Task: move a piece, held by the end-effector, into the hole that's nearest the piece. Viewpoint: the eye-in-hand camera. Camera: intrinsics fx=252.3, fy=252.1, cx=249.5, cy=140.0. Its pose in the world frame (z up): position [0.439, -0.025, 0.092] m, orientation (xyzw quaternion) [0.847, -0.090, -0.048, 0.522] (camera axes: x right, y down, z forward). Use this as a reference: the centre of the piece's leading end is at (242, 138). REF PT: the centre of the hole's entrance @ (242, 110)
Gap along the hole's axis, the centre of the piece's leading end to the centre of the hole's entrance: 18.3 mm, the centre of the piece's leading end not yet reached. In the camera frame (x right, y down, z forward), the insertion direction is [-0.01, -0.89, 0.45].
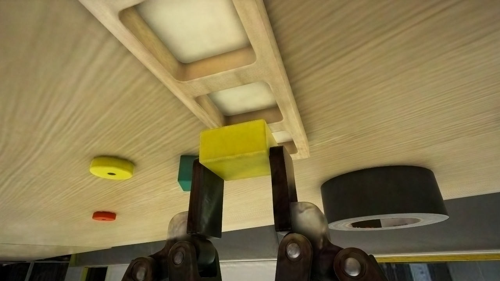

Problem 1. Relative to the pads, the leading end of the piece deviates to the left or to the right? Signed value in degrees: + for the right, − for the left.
0
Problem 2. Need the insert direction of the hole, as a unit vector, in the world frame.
[0.00, 0.00, -1.00]
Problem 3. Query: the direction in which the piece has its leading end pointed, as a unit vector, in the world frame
[-0.02, 0.01, -1.00]
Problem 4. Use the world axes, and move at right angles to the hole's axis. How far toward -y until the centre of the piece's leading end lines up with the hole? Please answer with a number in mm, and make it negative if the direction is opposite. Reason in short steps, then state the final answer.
Move to the right ≈ -0.1 mm, along [0.97, -0.23, 0.00]
Move further from the camera ≈ 1.6 mm, along [-0.23, -0.97, 0.00]
y: -0.1 × -0.23 + 1.6 × -0.97 = -1.5 mm
Final answer: 1.5
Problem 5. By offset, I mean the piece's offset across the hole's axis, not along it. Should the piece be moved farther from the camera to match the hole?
Yes
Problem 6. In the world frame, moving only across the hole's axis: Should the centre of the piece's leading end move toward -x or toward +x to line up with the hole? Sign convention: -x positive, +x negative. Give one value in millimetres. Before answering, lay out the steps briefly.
Move to the right ≈ -0.1 mm, along [0.97, -0.23, 0.00]
Move further from the camera ≈ 1.6 mm, along [-0.23, -0.97, 0.00]
x: -0.1 × 0.97 + 1.6 × -0.23 = -0.5 mm
Final answer: 0.5
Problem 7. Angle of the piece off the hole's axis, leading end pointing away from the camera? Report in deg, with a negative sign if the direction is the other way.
0
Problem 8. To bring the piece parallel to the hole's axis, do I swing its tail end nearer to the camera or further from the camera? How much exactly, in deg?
0°
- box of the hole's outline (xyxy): [192, 80, 284, 132]
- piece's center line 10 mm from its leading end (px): (242, 156)
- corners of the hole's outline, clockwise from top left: (192, 97), (267, 80), (284, 121), (223, 132)
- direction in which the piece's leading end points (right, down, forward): [-0.03, -0.89, 0.45]
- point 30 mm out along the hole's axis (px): (241, 160)
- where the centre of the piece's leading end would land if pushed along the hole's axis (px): (242, 108)
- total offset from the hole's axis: 1.6 mm
